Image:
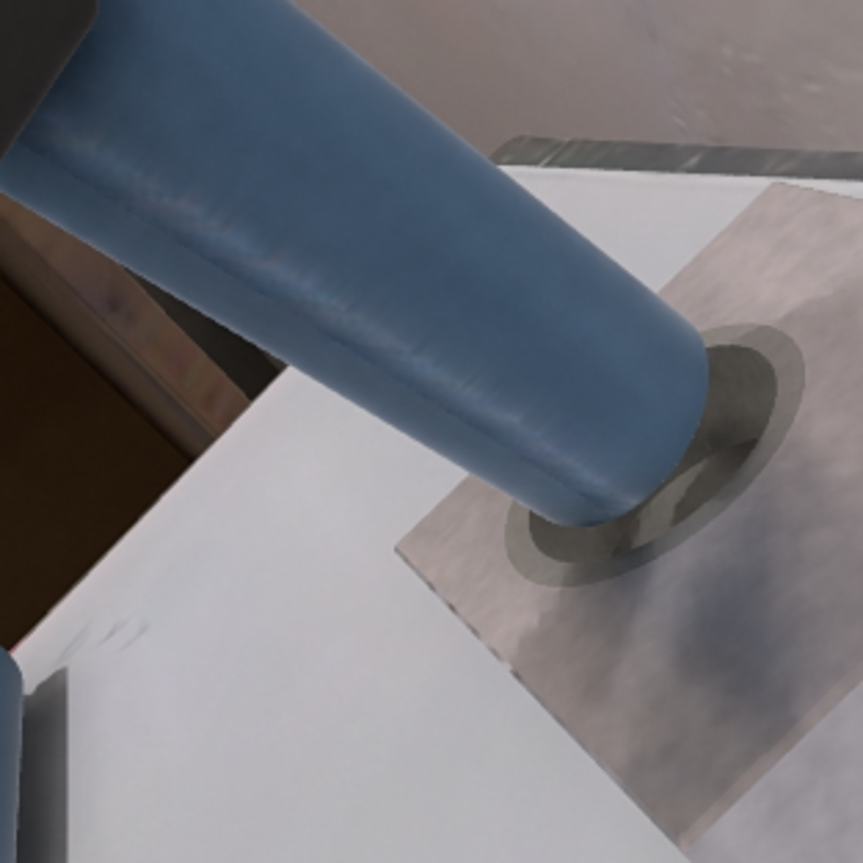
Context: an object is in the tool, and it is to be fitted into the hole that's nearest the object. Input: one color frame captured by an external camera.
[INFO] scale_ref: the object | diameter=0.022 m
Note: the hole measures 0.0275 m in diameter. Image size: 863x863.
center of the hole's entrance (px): [647, 450]
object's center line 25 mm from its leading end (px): [417, 282]
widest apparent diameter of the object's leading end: 243 px
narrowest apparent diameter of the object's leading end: 154 px
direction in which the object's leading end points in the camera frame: [0.67, 0.33, 0.66]
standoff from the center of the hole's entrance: 0.54 cm
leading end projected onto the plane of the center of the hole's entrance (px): [645, 458]
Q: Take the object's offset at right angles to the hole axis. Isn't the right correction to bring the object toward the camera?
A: No
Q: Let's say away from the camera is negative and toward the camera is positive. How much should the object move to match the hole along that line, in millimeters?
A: -0.8 mm
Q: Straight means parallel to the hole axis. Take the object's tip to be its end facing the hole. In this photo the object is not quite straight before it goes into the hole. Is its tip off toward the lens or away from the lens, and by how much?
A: Away from the lens, 14°
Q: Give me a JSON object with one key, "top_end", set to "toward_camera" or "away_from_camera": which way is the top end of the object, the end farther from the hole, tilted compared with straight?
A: {"top_end": "toward_camera"}
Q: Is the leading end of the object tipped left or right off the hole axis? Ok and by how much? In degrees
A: right, 12°
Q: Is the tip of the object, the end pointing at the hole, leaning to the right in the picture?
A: Yes
